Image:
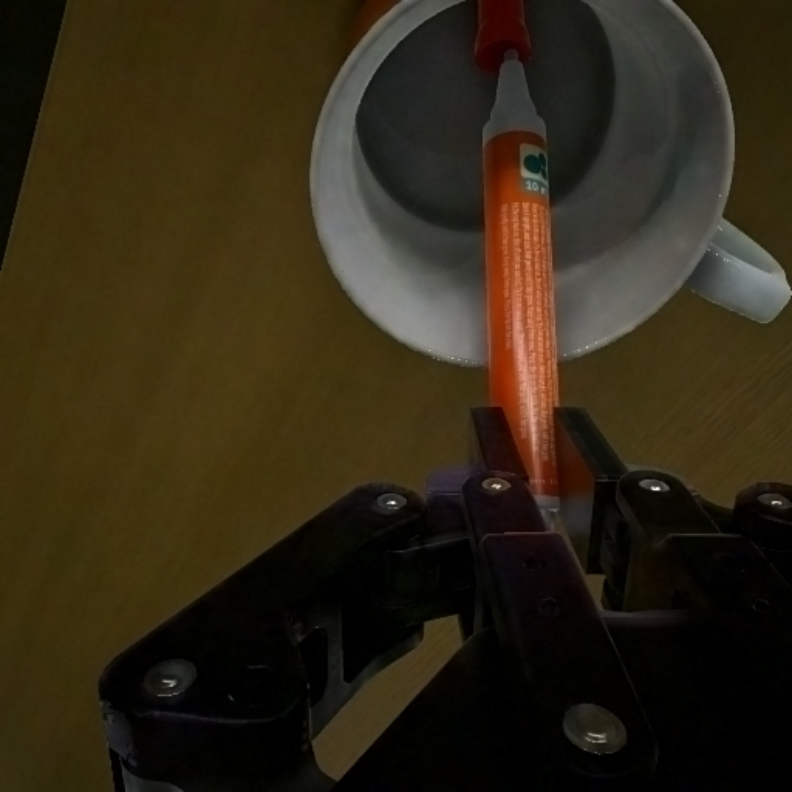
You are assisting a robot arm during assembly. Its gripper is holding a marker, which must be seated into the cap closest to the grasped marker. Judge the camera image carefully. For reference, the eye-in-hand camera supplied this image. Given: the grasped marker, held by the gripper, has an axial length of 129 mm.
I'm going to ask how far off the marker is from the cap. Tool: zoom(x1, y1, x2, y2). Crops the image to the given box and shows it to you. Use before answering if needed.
zoom(410, 0, 570, 160)
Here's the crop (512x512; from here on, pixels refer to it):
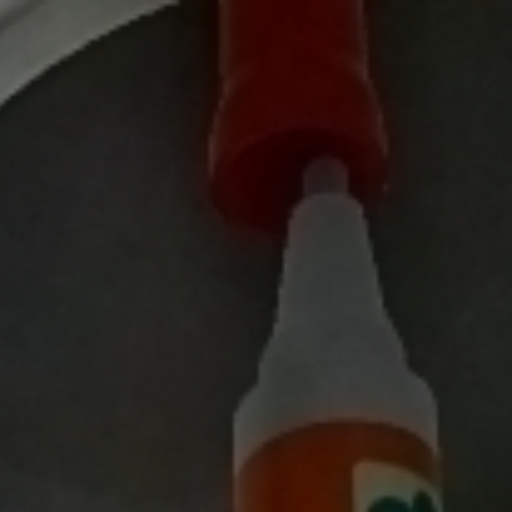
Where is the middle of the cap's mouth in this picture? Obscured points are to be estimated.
(298, 182)
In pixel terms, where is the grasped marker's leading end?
(324, 165)
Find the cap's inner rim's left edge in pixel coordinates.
(223, 191)
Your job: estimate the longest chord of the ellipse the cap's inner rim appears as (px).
151 px
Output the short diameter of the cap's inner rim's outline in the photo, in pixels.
102 px
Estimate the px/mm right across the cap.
11.8
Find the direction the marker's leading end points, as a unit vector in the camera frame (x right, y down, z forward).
[0.01, -0.97, 0.25]
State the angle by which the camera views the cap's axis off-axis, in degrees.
51 deg
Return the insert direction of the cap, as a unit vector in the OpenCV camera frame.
[0.01, -0.97, 0.25]
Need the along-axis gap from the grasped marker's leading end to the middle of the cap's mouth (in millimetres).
0 mm
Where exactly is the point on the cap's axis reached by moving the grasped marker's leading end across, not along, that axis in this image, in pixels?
(298, 182)
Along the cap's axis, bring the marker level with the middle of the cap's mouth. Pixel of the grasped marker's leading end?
(324, 165)
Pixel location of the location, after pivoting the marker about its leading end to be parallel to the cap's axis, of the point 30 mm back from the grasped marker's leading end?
(336, 476)
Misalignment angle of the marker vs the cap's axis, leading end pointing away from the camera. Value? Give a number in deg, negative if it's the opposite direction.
0
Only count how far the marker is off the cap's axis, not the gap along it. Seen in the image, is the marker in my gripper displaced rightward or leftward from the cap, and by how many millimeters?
Rightward, 2 mm
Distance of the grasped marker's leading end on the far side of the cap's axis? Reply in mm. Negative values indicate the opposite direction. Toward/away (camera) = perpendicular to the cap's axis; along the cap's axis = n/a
-2
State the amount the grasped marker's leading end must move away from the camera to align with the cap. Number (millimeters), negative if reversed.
2
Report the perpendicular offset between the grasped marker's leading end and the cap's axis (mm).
3 mm
